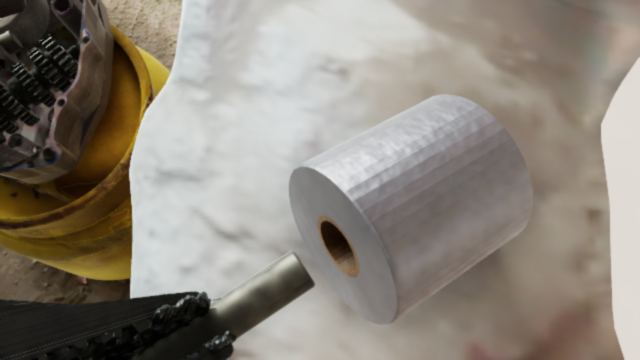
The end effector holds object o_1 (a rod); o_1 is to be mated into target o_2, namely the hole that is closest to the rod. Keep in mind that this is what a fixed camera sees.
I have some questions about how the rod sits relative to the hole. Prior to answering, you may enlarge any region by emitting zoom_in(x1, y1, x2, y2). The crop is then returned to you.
zoom_in(200, 110, 430, 340)
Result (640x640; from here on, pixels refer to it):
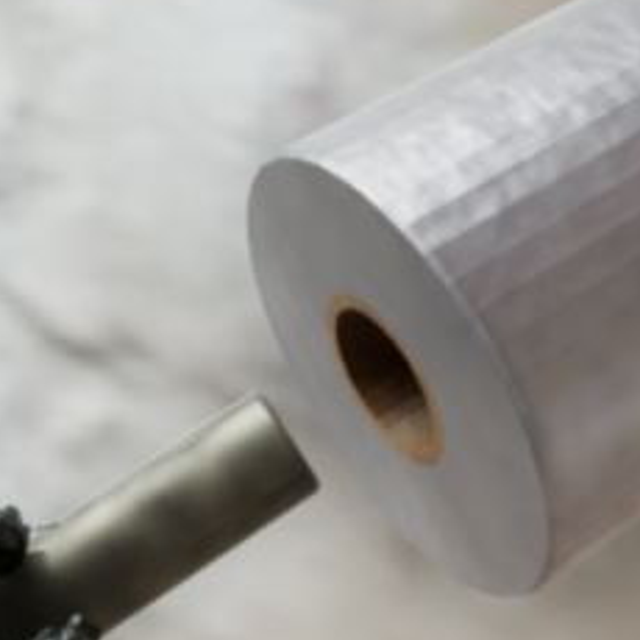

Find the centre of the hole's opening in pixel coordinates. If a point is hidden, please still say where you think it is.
(383, 380)

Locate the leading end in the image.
(291, 437)

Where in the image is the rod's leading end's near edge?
(292, 438)

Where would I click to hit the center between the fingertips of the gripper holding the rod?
(31, 605)

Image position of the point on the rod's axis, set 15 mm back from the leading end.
(152, 529)

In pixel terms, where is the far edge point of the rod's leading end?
(290, 437)

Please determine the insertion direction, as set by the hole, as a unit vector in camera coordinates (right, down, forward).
[0.81, -0.43, 0.39]

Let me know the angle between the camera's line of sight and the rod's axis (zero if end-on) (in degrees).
90

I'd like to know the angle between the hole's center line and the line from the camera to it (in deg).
69

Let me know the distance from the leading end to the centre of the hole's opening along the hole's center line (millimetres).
10.8

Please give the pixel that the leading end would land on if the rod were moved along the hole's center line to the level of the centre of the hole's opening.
(385, 380)

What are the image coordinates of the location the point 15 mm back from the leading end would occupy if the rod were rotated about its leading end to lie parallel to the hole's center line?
(150, 522)

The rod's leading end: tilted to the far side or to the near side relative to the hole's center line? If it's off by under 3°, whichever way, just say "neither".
Near side

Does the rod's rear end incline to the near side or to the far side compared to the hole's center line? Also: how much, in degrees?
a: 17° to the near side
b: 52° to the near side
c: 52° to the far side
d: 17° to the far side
d

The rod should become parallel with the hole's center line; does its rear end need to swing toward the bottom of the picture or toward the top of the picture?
Up

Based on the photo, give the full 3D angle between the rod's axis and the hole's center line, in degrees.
17
